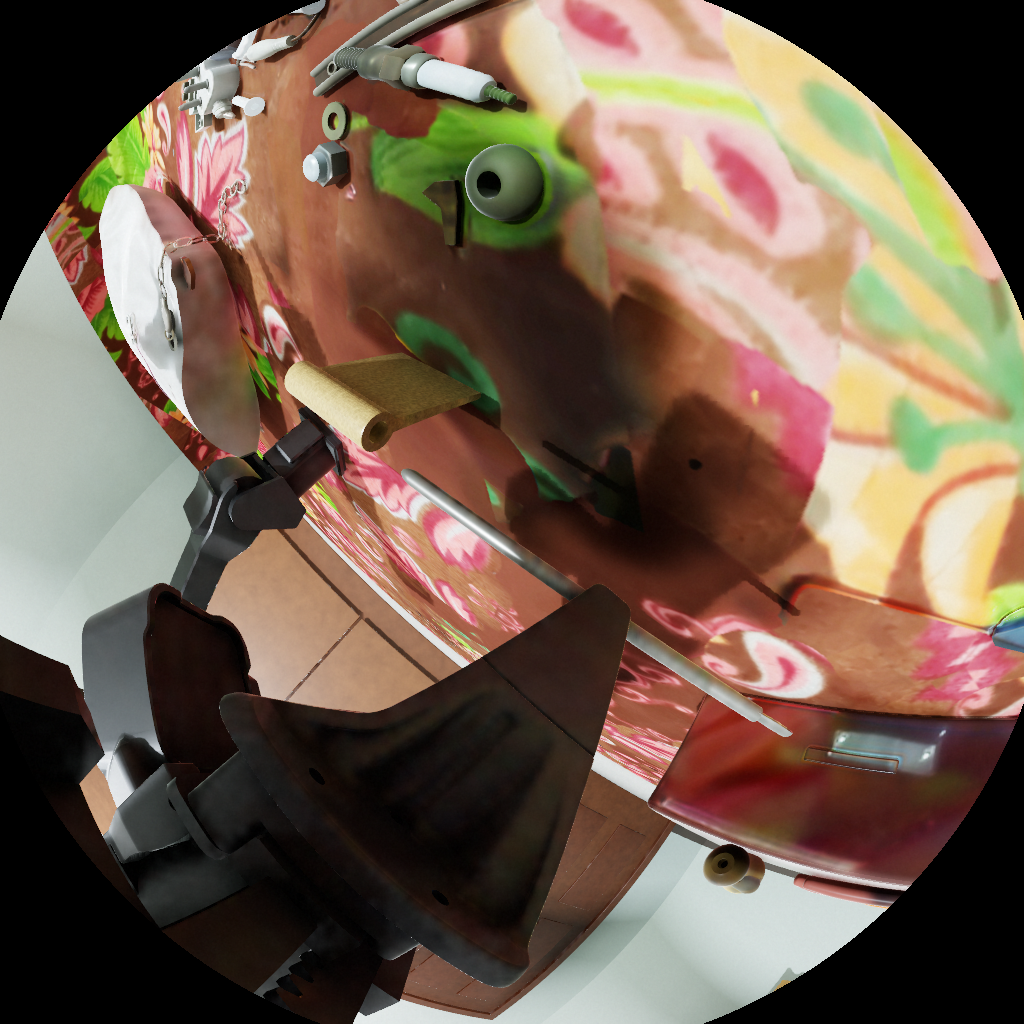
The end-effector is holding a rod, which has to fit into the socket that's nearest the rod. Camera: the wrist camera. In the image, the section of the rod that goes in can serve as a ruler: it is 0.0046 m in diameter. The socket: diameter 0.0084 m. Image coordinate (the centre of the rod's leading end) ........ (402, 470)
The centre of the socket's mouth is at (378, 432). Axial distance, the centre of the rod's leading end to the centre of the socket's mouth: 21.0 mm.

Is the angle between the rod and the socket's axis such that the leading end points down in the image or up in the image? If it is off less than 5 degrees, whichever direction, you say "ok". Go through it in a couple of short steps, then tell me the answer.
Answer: Leading end at (402, 470)
50 mm back along its center line: (545, 573)
If it were straight, that would be at (546, 572)
The difference has a component of 1.0 px down in the image
At about 4.0 px/mm, that's 1.0 / 4.0 = 0.2 mm
Its rear end leans asin(0.2 / 50) = 0° that way
Final answer: ok
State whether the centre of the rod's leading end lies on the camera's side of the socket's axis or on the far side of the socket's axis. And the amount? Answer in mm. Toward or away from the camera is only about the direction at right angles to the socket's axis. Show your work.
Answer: Leading end at (402, 470), socket at (378, 432)
Gap along the axis ≈ 21.0 mm
Pushed straight in, it lands at (358, 438)
Its miss has a component of 12.5 px towards the camera
Scale that way ≈ 1.89 px/mm
Offset = 12.5 / 1.89 = 6.6 mm
Final answer: Camera's side, 6.6 mm
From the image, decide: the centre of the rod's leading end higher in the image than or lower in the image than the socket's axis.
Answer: Lower
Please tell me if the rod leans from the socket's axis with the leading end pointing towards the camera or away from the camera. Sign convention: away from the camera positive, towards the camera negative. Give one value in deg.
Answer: 0
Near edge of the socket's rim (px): (372, 427)
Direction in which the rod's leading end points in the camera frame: [-0.80, -0.54, 0.26]
